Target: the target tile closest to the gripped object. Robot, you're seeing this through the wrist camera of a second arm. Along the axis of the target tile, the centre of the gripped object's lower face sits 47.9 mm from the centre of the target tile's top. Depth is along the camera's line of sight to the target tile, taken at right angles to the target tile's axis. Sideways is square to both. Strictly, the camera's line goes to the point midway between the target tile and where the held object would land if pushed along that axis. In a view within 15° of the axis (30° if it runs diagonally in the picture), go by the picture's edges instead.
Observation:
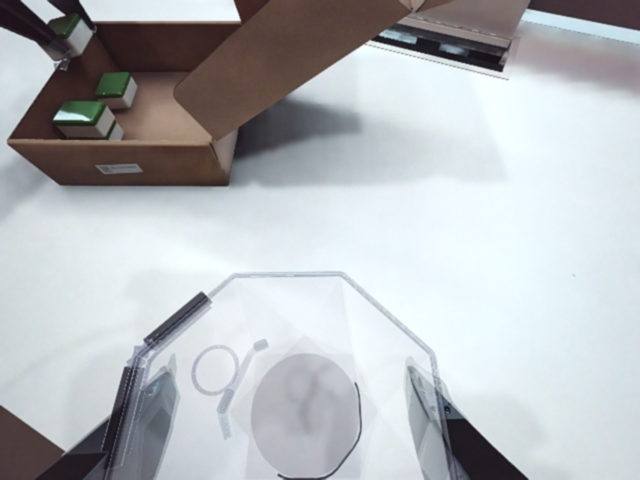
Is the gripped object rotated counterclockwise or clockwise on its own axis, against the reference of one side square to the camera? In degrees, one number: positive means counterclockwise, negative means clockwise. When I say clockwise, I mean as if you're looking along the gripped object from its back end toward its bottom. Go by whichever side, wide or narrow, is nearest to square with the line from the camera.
-34.9
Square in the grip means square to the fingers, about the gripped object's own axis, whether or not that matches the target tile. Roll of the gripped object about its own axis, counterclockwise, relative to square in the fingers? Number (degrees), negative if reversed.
12.5
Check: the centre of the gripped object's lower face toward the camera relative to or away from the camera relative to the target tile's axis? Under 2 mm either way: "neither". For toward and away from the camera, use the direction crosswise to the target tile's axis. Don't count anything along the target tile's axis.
Toward
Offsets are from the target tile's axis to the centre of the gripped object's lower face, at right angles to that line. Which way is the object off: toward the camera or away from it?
Toward the camera, 7.8 mm.
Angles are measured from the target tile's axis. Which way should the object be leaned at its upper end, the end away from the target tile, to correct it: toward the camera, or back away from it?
Toward the camera
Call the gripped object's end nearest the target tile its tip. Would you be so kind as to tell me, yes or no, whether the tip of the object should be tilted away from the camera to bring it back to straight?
Yes
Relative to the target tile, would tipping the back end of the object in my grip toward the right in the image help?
Yes
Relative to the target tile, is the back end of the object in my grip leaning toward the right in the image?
No
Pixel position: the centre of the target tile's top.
(111, 82)
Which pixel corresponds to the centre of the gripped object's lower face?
(75, 48)
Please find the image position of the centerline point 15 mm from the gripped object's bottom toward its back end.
(62, 33)
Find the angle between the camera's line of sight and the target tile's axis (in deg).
61.8°
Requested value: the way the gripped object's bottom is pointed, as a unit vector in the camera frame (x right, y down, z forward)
[0.17, 0.49, 0.85]
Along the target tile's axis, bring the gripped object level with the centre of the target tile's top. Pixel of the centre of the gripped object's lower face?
(104, 89)
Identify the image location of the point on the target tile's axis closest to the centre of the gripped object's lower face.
(83, 41)
